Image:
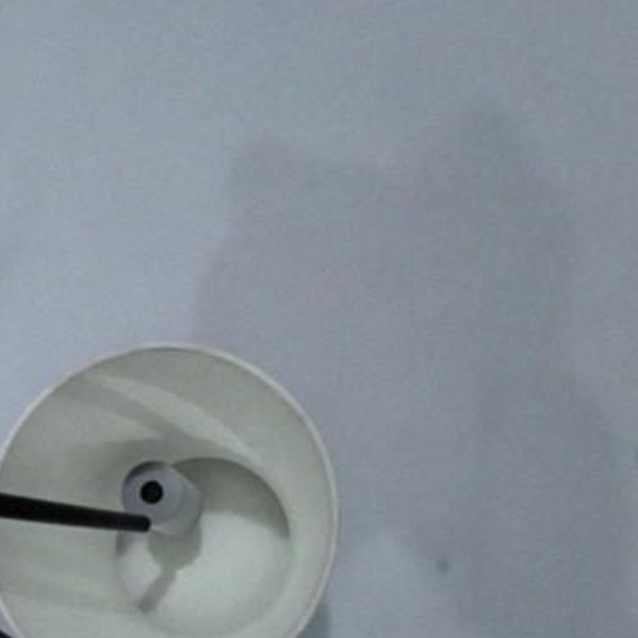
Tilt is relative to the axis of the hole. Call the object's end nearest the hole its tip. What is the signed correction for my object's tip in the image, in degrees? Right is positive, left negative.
-12.2°
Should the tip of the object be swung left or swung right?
It should be swung left.
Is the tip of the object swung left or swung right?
It's swung right.
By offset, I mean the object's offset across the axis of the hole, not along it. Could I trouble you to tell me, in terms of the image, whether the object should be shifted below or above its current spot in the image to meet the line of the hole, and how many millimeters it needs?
Above, 8.3 mm
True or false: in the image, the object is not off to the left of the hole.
False
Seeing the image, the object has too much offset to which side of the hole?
The left
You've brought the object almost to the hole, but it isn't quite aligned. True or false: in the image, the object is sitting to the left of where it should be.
True
